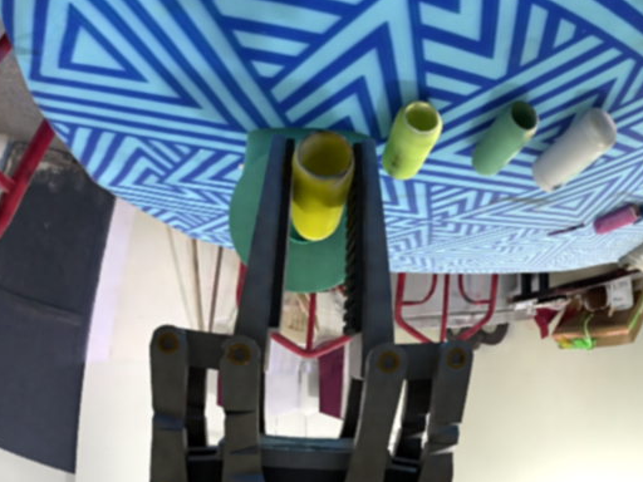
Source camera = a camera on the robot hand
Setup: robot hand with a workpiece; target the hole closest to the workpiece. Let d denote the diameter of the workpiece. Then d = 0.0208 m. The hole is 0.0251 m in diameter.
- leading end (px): [315, 220]
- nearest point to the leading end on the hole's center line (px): [302, 217]
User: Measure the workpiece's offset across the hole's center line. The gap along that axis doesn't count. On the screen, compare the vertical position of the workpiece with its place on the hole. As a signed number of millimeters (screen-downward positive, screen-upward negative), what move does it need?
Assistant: -2 mm
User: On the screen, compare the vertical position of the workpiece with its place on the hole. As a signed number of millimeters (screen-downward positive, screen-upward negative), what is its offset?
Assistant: +2 mm
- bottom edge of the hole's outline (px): [303, 243]
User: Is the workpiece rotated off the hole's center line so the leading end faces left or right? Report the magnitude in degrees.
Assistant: left, 3°
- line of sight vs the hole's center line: 2°
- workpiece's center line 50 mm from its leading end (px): [323, 165]
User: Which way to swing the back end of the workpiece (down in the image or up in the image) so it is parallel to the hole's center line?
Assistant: down
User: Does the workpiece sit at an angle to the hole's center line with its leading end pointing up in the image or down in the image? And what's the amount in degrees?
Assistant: down, 21°
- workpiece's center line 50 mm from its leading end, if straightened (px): [314, 220]
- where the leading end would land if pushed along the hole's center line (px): [315, 220]
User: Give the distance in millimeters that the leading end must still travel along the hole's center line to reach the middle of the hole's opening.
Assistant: Hard to tell when looking along the axis: about 3 to 23 mm. A side view would help.
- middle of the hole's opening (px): [303, 217]
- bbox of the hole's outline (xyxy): [277, 192, 329, 243]
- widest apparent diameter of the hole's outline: 52 px
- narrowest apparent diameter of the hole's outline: 51 px
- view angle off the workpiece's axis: 22°
